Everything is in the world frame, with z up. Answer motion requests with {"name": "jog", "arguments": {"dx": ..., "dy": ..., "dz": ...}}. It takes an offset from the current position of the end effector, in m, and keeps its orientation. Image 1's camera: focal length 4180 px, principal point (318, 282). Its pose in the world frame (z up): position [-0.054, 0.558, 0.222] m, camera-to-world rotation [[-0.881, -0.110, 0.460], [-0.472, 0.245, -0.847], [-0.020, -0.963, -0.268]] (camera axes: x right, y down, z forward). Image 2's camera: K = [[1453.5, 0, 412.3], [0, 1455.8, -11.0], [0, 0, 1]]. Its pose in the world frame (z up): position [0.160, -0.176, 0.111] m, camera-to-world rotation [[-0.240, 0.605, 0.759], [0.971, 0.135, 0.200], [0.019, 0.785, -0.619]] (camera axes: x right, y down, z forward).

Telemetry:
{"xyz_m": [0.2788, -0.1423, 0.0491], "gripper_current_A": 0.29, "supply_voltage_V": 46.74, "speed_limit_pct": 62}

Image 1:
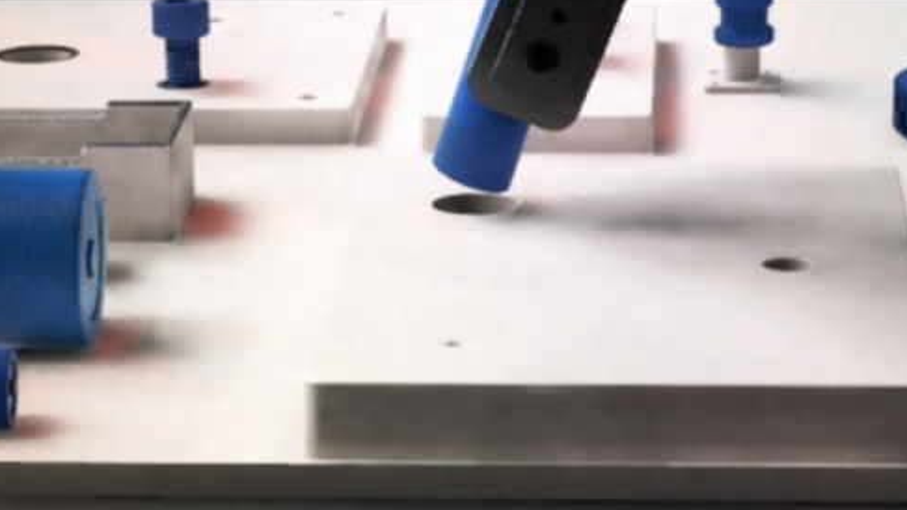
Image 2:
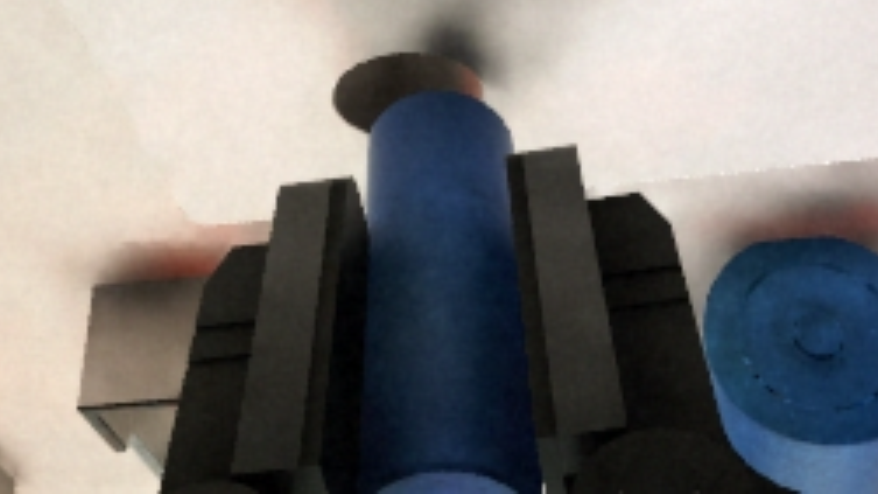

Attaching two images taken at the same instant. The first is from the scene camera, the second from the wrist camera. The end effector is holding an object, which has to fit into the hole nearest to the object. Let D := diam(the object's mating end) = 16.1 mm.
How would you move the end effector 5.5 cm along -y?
{"name": "jog", "arguments": {"dx": 0.0000, "dy": -0.0550, "dz": 0.0000}}

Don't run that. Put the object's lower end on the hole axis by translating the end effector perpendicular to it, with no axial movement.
{"name": "jog", "arguments": {"dx": 0.0003, "dy": -0.0035, "dz": 0.0000}}
